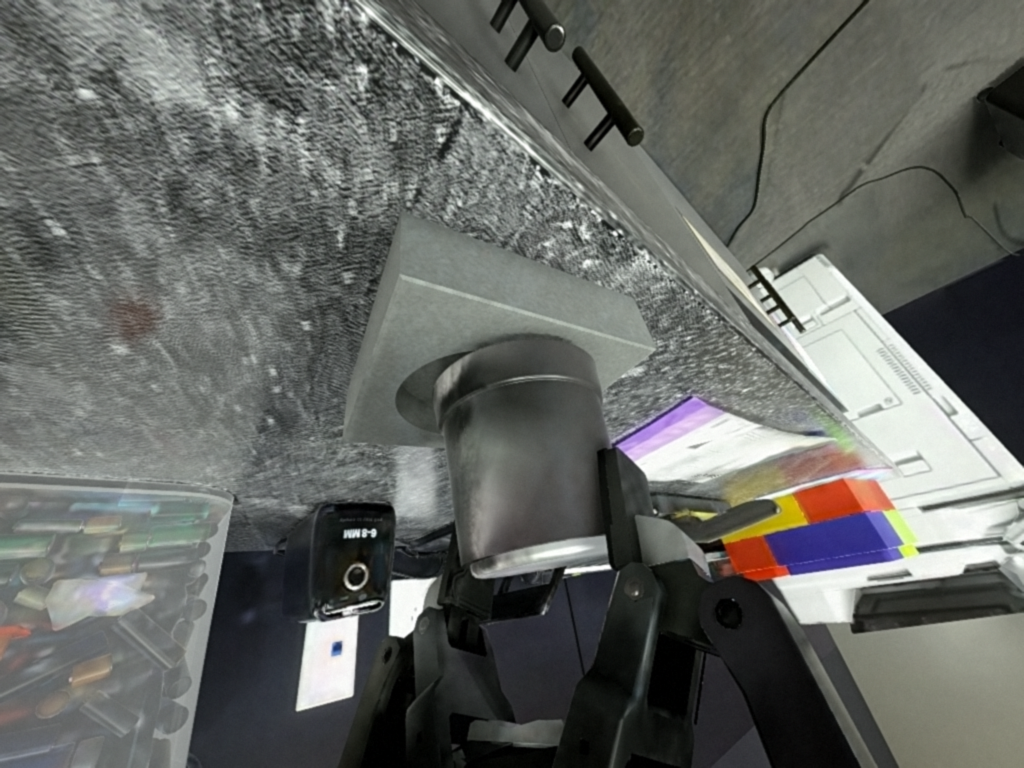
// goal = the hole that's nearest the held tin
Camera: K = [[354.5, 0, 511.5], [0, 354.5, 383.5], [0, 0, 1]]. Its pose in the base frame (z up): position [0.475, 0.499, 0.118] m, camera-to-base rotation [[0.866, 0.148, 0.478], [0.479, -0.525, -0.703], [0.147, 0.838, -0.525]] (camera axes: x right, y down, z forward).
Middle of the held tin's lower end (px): (515, 389)
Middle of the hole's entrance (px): (480, 400)
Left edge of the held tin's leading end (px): (433, 402)
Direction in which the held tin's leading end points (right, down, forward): [-0.15, -0.85, 0.51]
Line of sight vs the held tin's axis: 60.4°
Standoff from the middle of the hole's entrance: 3.3 mm
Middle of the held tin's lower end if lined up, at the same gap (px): (480, 406)
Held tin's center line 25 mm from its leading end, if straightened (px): (524, 440)
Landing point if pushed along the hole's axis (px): (514, 383)

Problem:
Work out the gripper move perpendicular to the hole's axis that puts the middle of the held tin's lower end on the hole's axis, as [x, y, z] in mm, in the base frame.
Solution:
[-9.1, -18.1, 0.0]

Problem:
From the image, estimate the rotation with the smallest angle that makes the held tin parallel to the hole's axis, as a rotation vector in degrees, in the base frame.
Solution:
[-1, -1, 0]

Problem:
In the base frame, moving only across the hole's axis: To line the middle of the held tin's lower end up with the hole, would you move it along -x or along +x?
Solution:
-x

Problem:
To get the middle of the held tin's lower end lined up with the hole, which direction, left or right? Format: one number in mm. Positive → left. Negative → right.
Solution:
17.1

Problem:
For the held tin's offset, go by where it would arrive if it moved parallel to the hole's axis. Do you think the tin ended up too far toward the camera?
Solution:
Yes

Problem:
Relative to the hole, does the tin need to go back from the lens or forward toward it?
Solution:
Back from the lens, 10.7 mm.

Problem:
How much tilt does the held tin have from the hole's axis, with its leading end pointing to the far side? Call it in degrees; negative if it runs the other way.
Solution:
-1.0
